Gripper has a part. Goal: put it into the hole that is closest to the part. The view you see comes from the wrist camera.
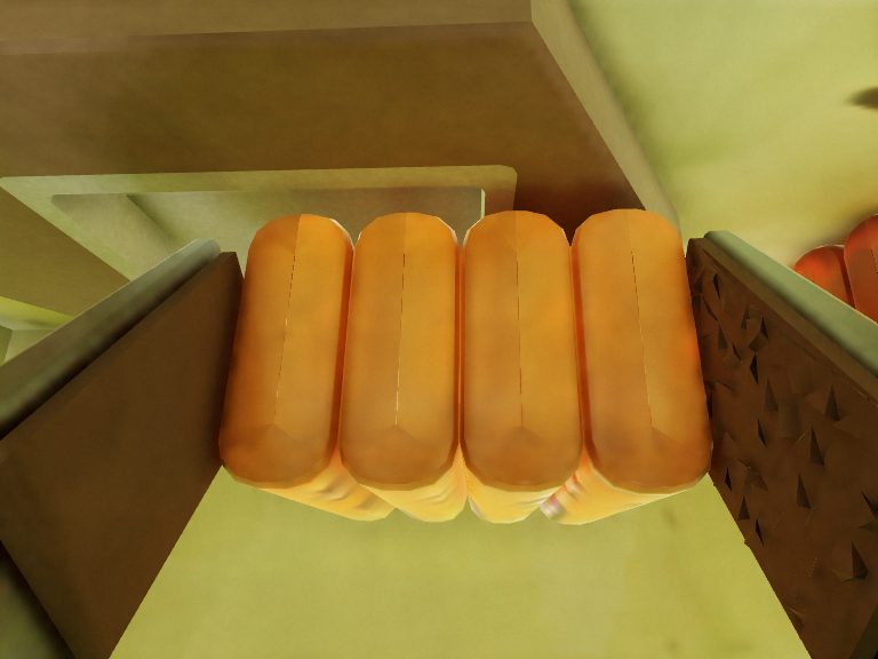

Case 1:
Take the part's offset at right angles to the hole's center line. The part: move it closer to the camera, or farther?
Farther

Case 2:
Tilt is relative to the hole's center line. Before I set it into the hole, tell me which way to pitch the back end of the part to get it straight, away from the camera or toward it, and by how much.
Away from the camera by 3°

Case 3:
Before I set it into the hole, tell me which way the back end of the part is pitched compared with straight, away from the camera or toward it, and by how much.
Toward the camera by 3°

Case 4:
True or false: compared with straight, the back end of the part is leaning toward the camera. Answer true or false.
true

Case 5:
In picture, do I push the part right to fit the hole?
No

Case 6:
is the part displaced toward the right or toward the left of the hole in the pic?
toward the right

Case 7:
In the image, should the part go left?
Yes
